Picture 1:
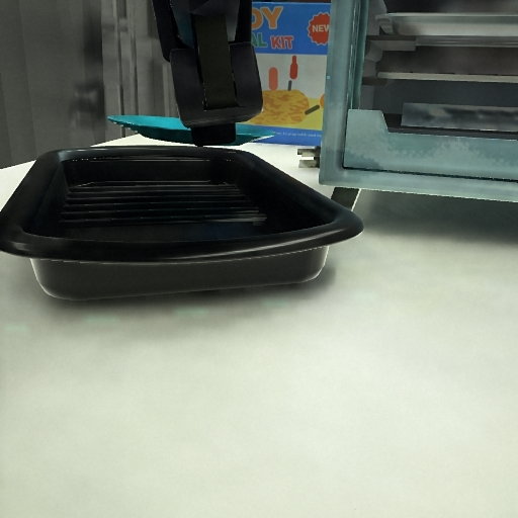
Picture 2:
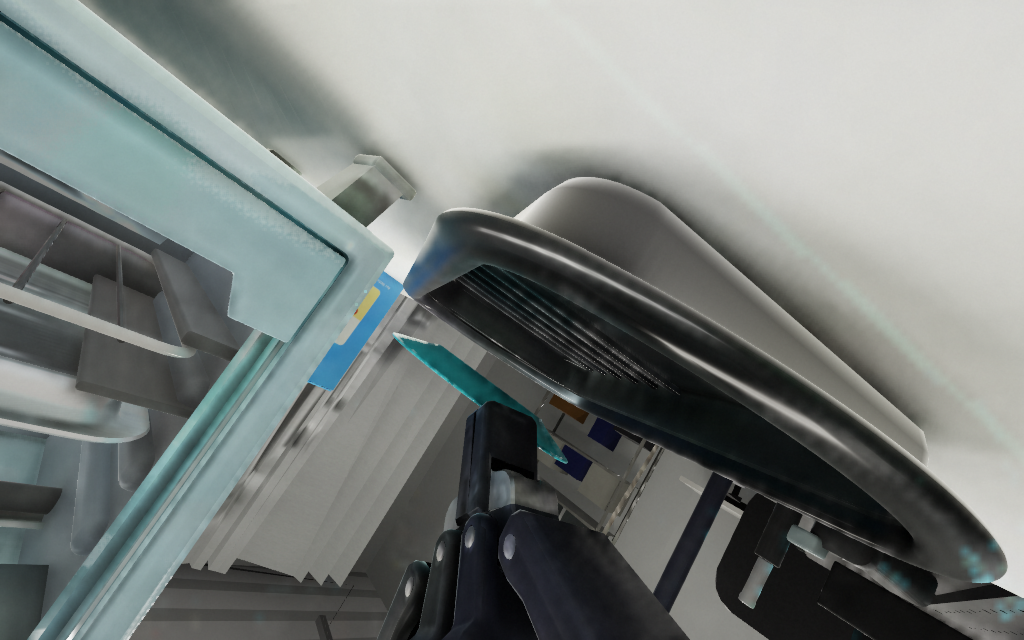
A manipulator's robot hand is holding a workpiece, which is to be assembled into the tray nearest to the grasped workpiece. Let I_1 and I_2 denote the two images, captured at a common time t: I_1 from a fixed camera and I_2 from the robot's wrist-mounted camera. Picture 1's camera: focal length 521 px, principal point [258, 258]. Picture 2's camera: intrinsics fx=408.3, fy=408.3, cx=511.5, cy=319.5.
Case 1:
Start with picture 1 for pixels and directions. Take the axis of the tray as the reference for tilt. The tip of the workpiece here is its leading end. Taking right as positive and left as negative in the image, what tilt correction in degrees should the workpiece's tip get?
4°
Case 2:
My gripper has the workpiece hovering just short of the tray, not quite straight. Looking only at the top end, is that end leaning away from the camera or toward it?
Away from the camera.
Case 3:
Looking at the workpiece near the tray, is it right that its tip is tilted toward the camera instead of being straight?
Yes
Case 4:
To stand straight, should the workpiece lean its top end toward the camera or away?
toward
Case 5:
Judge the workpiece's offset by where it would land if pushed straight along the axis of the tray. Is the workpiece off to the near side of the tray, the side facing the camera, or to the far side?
far
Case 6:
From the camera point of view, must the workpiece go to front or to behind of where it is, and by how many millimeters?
To front, 22 mm
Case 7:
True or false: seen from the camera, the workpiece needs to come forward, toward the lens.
True
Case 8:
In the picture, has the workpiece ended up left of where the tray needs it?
No
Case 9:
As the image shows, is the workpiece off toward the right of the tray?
Yes
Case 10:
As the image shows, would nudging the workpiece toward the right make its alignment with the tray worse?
Yes
